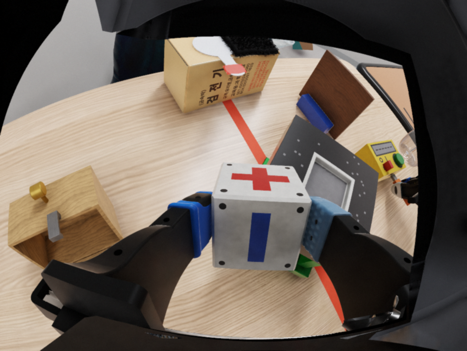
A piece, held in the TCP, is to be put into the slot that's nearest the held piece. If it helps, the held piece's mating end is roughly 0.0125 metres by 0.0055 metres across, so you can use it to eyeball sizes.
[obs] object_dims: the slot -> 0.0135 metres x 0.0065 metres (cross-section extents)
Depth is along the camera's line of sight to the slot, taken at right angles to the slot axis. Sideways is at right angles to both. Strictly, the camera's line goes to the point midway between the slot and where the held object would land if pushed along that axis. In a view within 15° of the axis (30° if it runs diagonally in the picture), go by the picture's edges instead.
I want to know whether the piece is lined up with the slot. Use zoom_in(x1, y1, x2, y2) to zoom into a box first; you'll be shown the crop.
zoom_in(330, 130, 430, 230)
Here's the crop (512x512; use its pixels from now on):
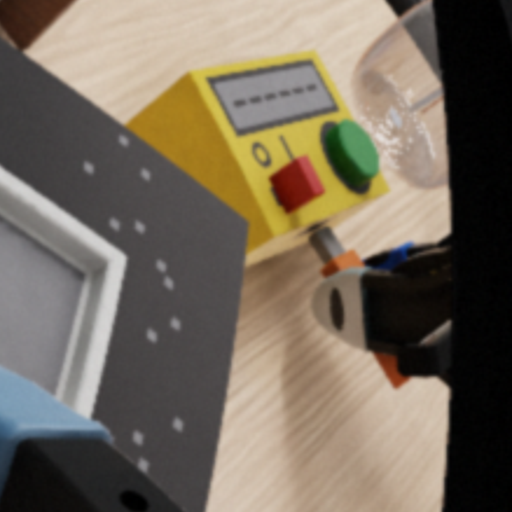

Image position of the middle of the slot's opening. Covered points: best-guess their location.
(313, 227)

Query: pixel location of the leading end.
(317, 231)

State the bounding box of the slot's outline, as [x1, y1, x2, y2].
[298, 220, 328, 235]

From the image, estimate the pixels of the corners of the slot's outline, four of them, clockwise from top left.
(298, 235), (312, 226), (328, 220), (315, 228)

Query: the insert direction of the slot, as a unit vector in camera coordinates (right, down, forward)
[-0.30, -0.88, 0.36]

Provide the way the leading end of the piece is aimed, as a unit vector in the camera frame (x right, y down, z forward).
[-0.36, -0.79, 0.49]

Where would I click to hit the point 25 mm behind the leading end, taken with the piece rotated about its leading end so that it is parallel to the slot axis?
(343, 286)

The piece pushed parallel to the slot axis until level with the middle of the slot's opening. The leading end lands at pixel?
(315, 228)

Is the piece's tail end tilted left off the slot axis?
No

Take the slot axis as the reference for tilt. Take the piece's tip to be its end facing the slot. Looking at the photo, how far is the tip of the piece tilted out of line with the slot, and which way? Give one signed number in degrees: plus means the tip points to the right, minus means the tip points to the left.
-9°

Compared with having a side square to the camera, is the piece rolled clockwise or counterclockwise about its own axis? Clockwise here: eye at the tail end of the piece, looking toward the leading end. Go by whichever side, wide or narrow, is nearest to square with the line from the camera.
Counterclockwise

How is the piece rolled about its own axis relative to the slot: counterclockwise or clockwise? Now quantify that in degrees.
Unclear from this view: somewhere between 22 degrees clockwise and 16 degrees counterclockwise. A closer look or another angle would help.

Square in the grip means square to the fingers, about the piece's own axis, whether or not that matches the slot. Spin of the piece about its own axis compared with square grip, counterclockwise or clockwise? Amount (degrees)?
Hard to tell from this view: somewhere between 20 degrees clockwise and 18 degrees counterclockwise. I'd look again from closer, or from another side.

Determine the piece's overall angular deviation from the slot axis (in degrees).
10
